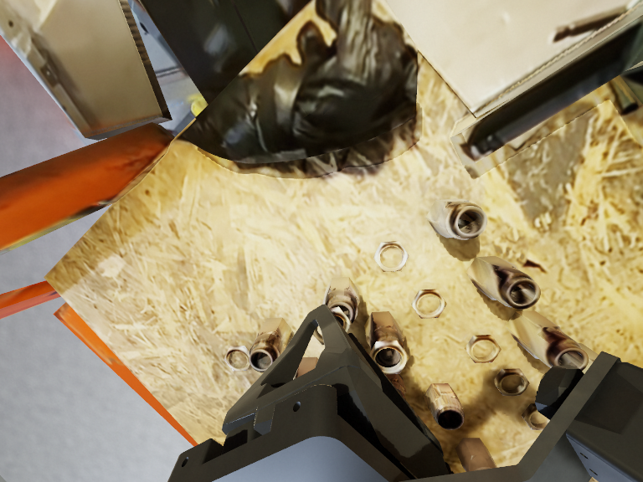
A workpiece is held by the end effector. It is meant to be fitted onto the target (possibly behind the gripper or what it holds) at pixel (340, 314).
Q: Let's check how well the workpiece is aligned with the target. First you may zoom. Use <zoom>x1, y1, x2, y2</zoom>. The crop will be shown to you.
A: <zoom>280, 280, 380, 380</zoom>
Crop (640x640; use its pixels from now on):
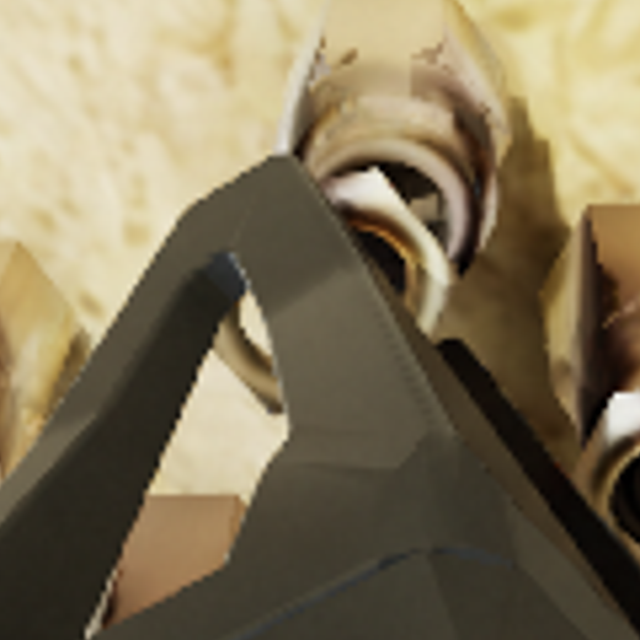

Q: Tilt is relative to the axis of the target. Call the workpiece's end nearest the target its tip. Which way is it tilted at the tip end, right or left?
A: left

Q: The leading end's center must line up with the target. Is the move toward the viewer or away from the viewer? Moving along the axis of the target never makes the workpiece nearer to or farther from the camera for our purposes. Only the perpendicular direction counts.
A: Toward
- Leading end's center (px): (321, 285)
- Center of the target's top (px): (388, 222)
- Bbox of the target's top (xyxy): [296, 134, 483, 307]
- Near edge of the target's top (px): (395, 134)
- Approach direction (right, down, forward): [0.09, -0.21, 0.97]
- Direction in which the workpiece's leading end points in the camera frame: [-0.19, -0.25, 0.95]
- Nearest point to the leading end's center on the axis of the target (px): (387, 264)
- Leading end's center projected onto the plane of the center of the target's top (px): (326, 242)
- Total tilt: 17 degrees
